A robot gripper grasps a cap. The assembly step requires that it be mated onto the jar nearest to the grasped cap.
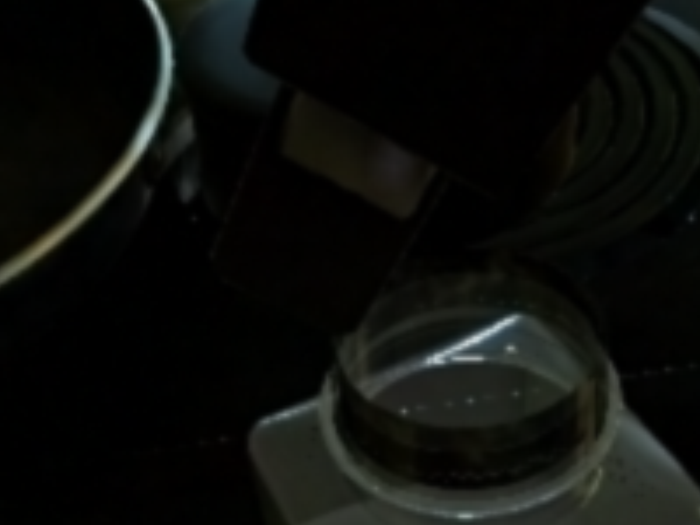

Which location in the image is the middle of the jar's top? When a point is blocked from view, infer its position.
(467, 332)

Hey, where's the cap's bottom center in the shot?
(386, 158)

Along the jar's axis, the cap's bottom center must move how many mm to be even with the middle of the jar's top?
35.5 mm

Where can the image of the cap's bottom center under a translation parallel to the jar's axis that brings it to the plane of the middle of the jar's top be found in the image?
(402, 343)

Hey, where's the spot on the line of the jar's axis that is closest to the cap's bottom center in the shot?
(462, 145)

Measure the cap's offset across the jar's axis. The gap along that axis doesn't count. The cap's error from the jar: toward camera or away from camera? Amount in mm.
Toward camera, 1.8 mm.

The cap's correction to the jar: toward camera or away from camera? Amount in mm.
Away from camera, 1.8 mm.

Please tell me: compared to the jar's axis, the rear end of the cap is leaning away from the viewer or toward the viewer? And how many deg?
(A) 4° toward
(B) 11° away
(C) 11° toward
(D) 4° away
D

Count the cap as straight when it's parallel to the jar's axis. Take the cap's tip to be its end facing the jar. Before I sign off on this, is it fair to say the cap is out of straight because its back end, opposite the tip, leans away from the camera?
Yes

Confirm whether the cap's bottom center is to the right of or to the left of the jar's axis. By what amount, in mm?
11.3 mm left
